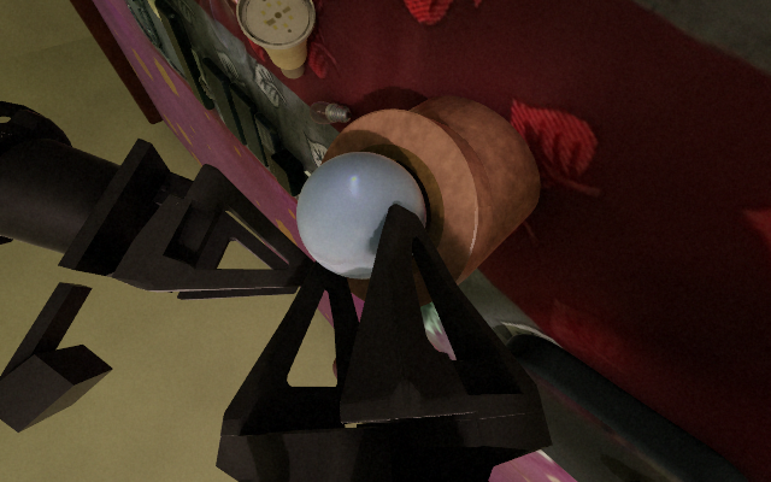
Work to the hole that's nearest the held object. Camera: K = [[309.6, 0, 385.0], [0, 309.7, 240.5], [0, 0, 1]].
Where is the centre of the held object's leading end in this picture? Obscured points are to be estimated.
[377, 214]
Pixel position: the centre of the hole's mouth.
[380, 214]
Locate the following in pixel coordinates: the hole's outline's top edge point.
[373, 156]
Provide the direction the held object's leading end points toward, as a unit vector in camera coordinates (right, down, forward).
[0.58, -0.16, 0.80]
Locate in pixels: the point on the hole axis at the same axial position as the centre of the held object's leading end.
[368, 215]
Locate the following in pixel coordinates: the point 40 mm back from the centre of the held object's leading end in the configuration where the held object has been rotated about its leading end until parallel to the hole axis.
[318, 220]
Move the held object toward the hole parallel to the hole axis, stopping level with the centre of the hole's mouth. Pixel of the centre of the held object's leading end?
[388, 212]
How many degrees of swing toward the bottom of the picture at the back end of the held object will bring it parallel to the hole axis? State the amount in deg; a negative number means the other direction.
-1
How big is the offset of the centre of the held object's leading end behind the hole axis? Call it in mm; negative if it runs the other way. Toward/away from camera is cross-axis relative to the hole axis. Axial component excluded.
-5.6
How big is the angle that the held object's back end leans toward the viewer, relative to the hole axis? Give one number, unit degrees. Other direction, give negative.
0
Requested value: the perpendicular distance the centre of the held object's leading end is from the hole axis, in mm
5.6 mm
